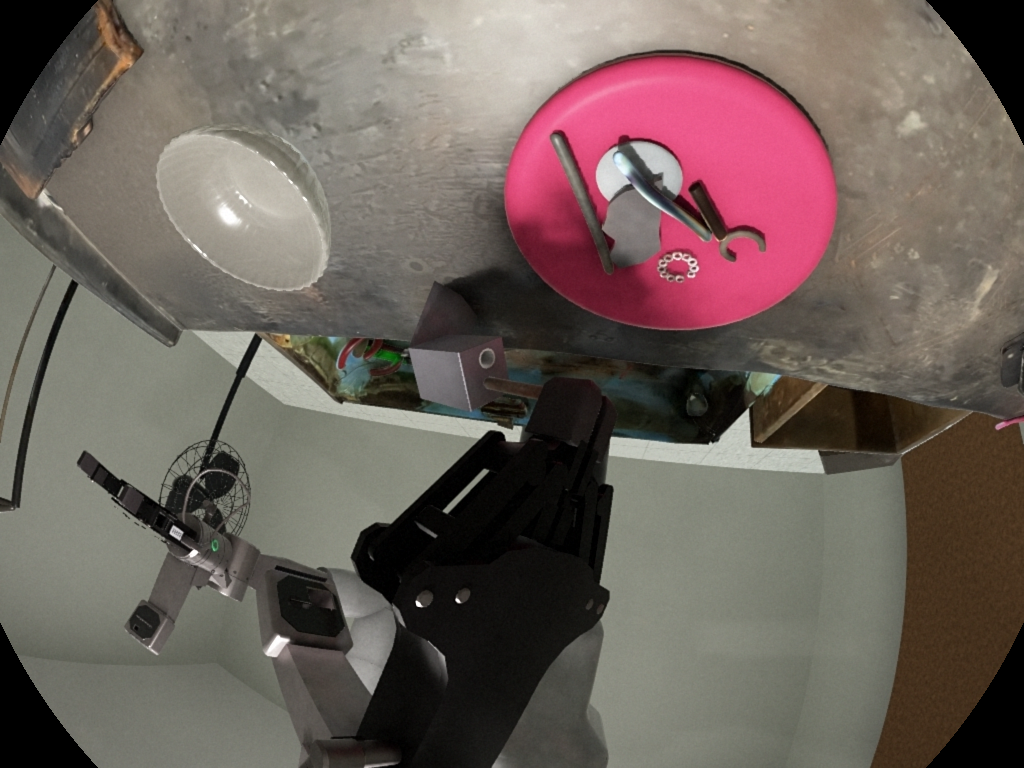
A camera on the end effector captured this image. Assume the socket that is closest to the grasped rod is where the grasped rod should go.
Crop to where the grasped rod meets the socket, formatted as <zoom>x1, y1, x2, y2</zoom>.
<zoom>440, 320, 540, 420</zoom>
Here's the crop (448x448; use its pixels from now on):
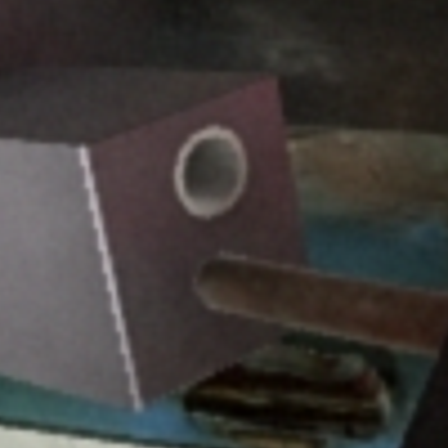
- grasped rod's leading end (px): (204, 278)
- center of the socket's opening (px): (211, 171)
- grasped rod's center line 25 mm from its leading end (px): (413, 315)
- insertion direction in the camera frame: [-0.70, -0.12, 0.70]
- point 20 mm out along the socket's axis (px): (373, 189)
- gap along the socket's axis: 1.8 mm

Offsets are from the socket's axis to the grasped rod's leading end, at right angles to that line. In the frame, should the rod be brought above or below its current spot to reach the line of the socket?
Above
